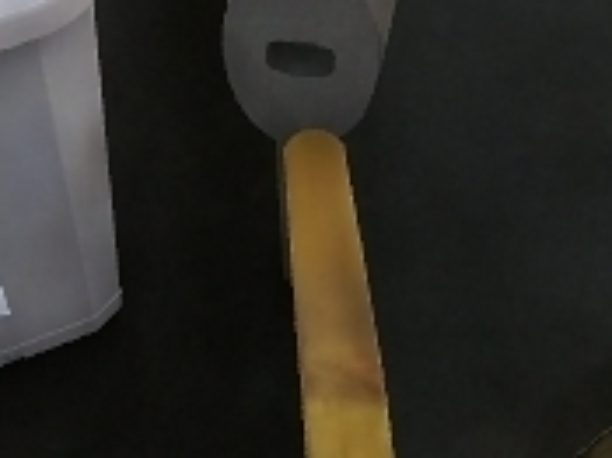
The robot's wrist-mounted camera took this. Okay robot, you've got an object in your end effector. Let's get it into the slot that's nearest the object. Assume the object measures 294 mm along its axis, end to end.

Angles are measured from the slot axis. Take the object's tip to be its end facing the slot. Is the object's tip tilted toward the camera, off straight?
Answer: No.
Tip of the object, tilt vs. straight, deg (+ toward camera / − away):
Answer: -12°
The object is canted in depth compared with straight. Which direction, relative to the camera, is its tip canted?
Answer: Away from the camera
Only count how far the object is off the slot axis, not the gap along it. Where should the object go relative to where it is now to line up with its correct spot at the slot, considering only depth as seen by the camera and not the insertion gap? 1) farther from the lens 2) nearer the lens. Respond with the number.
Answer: 2
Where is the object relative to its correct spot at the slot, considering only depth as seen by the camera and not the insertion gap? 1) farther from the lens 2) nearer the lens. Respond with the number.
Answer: 1
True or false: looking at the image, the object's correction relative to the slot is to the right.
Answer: False
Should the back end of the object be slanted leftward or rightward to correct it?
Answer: It should be slanted leftward.
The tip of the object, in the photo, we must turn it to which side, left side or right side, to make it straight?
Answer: right
